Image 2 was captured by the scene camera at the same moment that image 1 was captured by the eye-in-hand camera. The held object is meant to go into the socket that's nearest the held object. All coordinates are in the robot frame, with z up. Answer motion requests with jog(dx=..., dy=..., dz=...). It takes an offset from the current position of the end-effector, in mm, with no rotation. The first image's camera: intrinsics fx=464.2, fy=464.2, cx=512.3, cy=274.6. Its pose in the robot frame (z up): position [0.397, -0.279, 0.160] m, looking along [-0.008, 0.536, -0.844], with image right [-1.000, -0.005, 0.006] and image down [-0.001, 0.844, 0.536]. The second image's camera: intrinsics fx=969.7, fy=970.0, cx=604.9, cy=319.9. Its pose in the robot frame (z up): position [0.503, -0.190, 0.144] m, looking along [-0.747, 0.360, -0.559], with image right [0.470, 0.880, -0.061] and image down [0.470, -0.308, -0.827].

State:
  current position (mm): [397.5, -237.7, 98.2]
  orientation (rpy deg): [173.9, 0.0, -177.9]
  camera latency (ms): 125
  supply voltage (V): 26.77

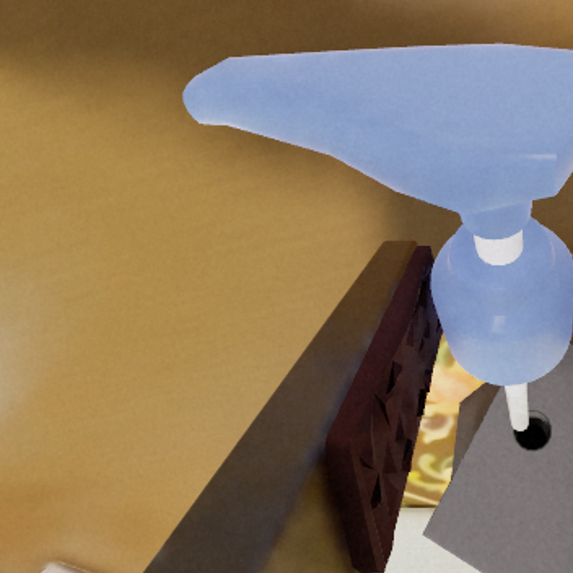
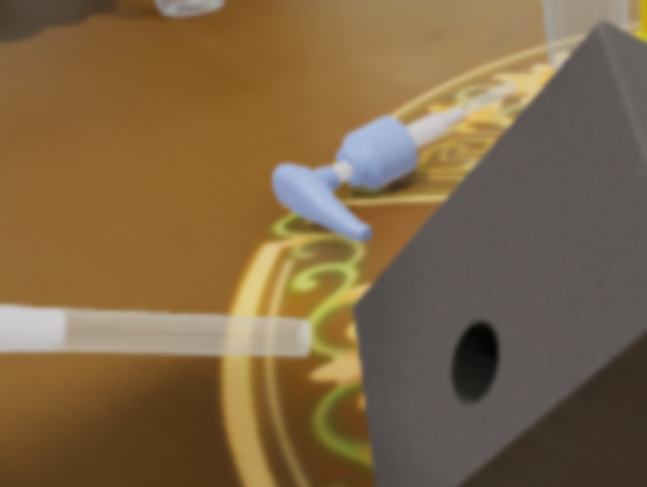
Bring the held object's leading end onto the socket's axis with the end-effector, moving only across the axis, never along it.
jog(dx=-3.4, dy=-0.4, dz=-0.4)
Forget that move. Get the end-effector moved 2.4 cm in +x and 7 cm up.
jog(dx=24.0, dy=0.0, dz=70.0)
